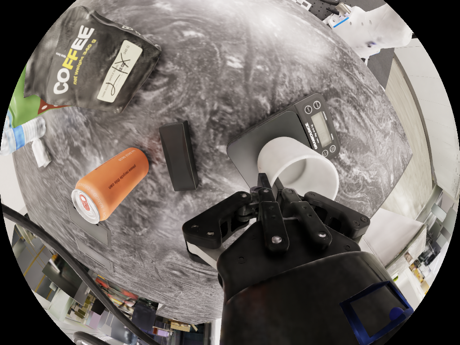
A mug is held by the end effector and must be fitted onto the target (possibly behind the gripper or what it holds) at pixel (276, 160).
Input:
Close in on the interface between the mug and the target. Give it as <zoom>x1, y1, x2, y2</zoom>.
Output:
<zoom>170, 50, 360, 240</zoom>
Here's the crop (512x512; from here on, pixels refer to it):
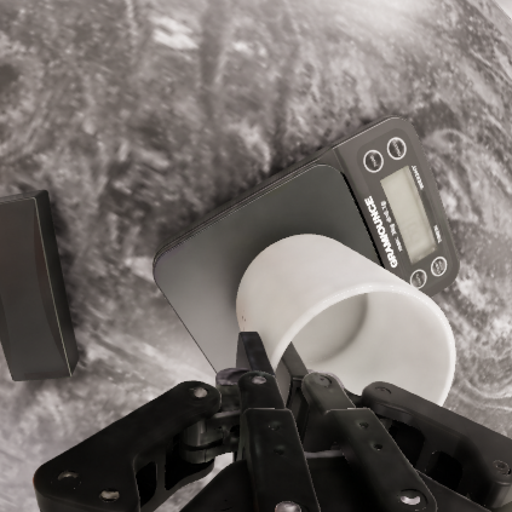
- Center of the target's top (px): (288, 298)
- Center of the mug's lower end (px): (304, 302)
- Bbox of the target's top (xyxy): [142, 154, 404, 417]
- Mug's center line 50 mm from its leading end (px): (331, 338)
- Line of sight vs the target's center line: 27°
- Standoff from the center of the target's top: 18 mm
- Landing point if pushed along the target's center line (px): (295, 291)

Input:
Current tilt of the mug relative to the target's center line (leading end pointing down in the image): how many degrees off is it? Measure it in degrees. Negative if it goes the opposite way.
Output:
2

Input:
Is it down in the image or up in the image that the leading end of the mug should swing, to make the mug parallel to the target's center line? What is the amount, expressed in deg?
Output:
Up, 2°

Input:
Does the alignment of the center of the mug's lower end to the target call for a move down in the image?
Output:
Yes

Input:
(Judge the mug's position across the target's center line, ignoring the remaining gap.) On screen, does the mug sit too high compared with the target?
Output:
Yes

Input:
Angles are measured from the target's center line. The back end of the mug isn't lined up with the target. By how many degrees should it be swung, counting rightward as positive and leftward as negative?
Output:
+3°

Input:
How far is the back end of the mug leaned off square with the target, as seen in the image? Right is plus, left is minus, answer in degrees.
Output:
-3°
